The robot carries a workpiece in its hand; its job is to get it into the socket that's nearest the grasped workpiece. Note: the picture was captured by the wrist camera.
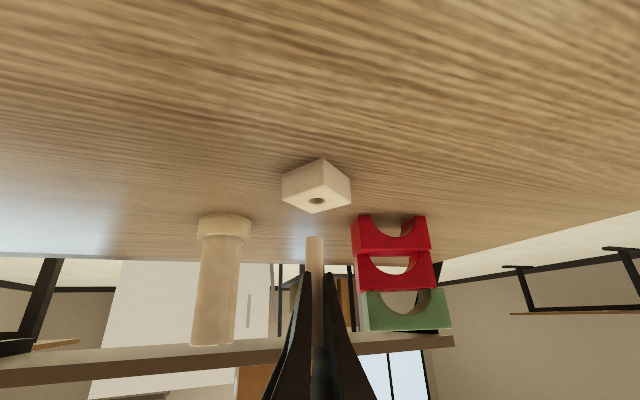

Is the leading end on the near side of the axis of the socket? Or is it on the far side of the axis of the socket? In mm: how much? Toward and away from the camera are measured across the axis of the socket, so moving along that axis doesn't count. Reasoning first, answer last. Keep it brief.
Leading end at (314, 238), socket at (316, 201)
Gap along the axis ≈ 22.7 mm
Pushed straight in, it lands at (313, 197)
Its miss has a component of 4.2 px to the near side
Scale that way ≈ 0.71 px/mm
Offset = 4.2 / 0.71 = 5.9 mm
So: 5.9 mm to the near side
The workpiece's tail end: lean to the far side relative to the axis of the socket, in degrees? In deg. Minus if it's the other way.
0
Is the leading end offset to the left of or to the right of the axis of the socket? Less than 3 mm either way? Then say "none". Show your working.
Leading end at (314, 238), socket at (316, 201)
Gap along the axis ≈ 22.7 mm
Pushed straight in, it lands at (313, 197)
Its miss has a component of 3.5 px left
Scale that way ≈ 1.8 px/mm
Offset = 3.5 / 1.8 = 1.9 mm
So: none
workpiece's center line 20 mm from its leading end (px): (314, 278)
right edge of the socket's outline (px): (325, 201)
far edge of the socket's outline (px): (316, 204)
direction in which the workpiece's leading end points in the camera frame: [0.00, -0.92, 0.39]
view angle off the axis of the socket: 67 degrees
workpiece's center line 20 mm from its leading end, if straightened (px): (315, 278)
